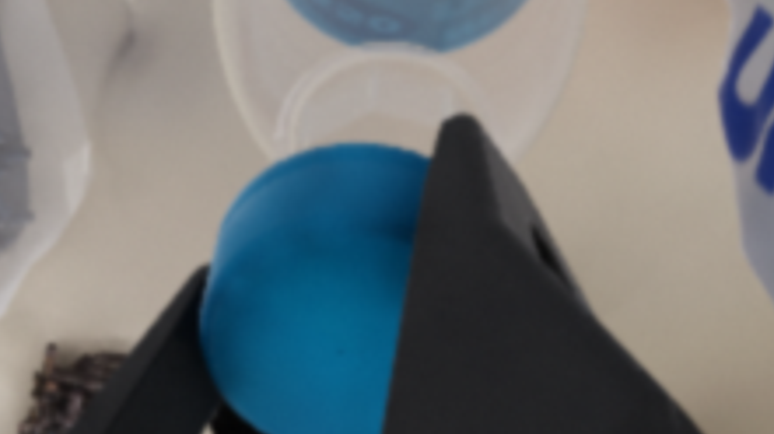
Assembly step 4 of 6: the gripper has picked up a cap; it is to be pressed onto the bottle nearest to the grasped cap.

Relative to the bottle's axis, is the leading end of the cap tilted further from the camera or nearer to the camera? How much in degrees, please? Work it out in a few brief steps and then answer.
If it were straight, the cap would be seen about 32° from end-on
It's seen about 38° from end-on
Its tail end leans 38 - 32 = 6° further from the camera, so its leading end points nearer to the camera
Answer: Nearer, 6°

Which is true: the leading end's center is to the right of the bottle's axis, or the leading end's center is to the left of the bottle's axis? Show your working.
Leading end at (362, 263), bottle at (386, 198)
Gap along the axis ≈ 19.2 mm
Pushed straight on, it lands at (370, 180)
Its miss has a component of 16.7 px to the left
Scale that way ≈ 8.0 px/mm
Offset = 16.7 / 8.0 = 2.1 mm
Answer: Left

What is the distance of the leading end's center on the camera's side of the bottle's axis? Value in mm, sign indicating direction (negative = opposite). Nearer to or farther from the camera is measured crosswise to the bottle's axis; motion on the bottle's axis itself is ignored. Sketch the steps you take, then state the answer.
Leading end at (362, 263), bottle at (386, 198)
Gap along the axis ≈ 19.2 mm
Pushed straight on, it lands at (370, 180)
Its miss has a component of 16.3 px nearer to the camera
Scale that way ≈ 7.06 px/mm
Offset = 16.3 / 7.06 = 2.3 mm
Answer: 2.3

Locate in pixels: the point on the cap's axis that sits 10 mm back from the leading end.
(356, 322)

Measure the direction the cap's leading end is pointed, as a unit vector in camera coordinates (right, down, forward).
[0.01, -0.46, 0.89]

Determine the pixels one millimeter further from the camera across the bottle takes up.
7.0

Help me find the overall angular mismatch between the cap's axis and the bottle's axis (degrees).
6°
